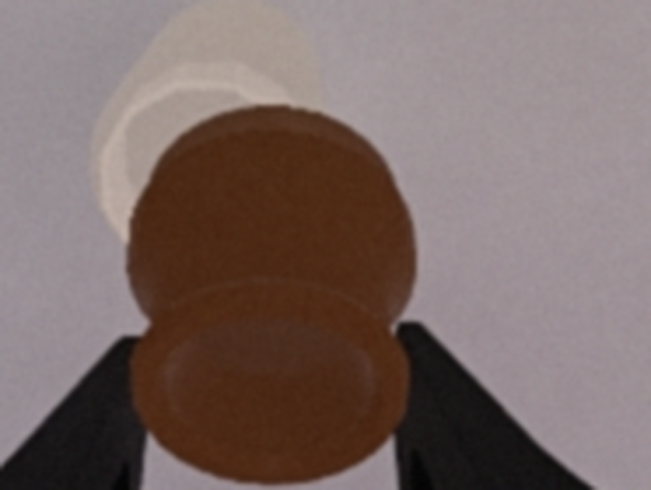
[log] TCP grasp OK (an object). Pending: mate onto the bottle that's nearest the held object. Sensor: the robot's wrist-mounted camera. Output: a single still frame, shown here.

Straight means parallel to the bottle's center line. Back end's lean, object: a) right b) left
a
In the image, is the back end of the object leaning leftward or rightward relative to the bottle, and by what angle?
Rightward, 3°
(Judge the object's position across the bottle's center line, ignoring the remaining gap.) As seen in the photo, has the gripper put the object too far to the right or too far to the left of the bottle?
It has put it too far to the right.
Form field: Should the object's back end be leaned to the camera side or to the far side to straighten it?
The back end should be leaned 15° to the camera side.
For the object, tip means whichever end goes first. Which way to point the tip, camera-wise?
Away from the camera.
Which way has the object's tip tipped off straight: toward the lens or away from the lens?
Toward the lens, by 15°.
